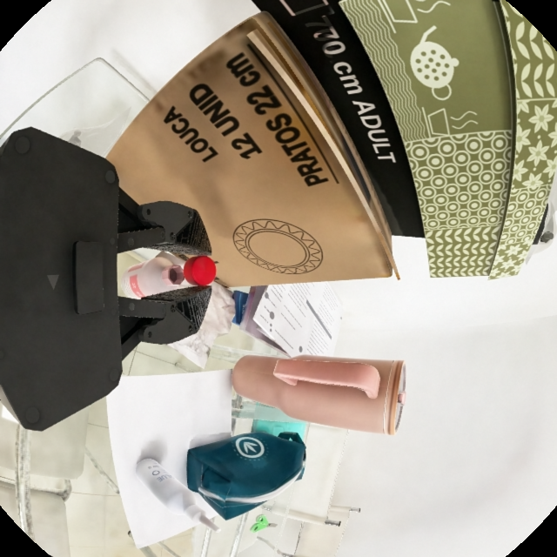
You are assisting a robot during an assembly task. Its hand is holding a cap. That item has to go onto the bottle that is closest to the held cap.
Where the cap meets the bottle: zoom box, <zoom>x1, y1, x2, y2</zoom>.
<zoom>160, 230, 260, 330</zoom>
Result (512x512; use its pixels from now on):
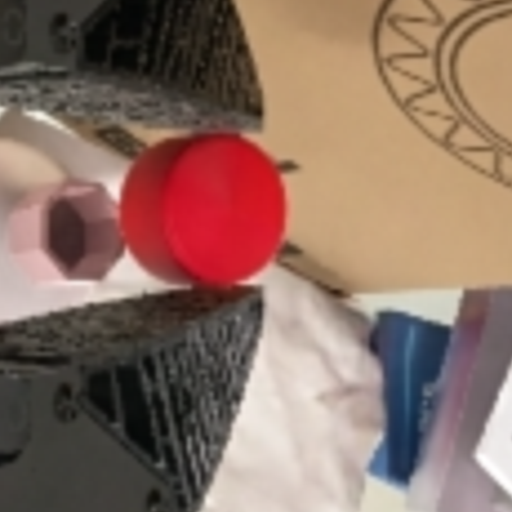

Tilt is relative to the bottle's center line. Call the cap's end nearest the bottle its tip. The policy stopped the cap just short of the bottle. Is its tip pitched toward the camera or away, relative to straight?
Its tip is pitched away from the camera.

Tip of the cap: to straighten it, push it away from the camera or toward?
Toward

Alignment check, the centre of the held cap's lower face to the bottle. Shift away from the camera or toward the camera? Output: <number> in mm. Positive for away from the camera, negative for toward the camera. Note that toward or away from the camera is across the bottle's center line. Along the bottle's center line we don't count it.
-2

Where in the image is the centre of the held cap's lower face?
(179, 211)

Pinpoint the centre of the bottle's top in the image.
(84, 229)

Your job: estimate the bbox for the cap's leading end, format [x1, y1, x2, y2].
[114, 136, 241, 285]

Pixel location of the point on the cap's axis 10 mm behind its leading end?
(211, 209)

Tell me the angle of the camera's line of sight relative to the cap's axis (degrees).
29.9

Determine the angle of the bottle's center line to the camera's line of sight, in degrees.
31.7

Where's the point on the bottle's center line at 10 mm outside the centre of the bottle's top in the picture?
(114, 224)

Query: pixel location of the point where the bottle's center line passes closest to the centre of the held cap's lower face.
(167, 214)

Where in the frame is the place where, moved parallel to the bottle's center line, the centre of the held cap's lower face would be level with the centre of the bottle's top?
(95, 226)

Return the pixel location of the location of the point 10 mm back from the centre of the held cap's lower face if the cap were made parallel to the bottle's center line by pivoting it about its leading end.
(216, 204)
